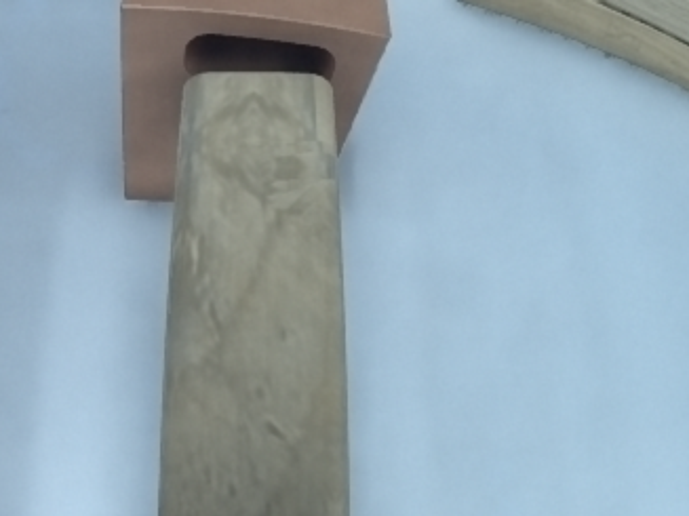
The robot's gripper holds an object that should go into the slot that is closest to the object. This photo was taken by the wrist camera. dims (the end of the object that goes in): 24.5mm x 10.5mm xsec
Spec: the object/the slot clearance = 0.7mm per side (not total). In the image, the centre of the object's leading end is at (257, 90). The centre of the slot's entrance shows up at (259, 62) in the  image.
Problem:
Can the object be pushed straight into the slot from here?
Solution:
No. Turn the object 8° clockwise, as seen from its tail end. Then slide it straight in.
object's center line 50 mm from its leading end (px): (254, 346)
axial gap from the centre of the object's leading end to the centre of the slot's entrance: 8 mm
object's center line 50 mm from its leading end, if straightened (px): (248, 346)
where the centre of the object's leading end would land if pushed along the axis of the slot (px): (259, 61)
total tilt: 1°
